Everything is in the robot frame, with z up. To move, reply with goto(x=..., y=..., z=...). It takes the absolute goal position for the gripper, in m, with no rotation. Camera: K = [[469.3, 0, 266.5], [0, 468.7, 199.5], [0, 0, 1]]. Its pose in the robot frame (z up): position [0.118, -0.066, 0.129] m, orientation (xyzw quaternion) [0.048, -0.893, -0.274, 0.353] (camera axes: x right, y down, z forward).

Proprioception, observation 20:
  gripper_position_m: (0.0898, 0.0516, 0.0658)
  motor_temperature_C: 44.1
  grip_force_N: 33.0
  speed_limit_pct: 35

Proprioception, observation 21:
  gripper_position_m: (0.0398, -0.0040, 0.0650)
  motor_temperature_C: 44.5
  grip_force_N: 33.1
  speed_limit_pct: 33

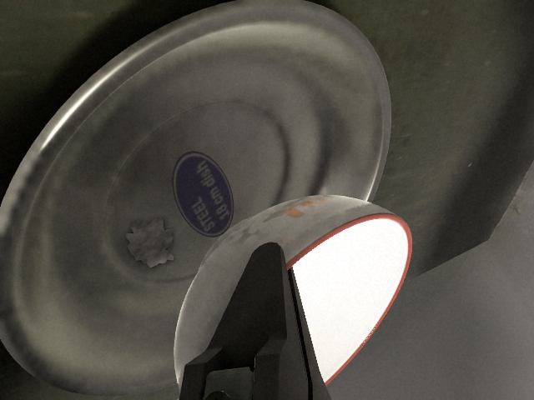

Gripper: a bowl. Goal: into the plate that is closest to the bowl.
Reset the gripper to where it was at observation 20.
goto(x=0.0898, y=0.0516, z=0.0658)
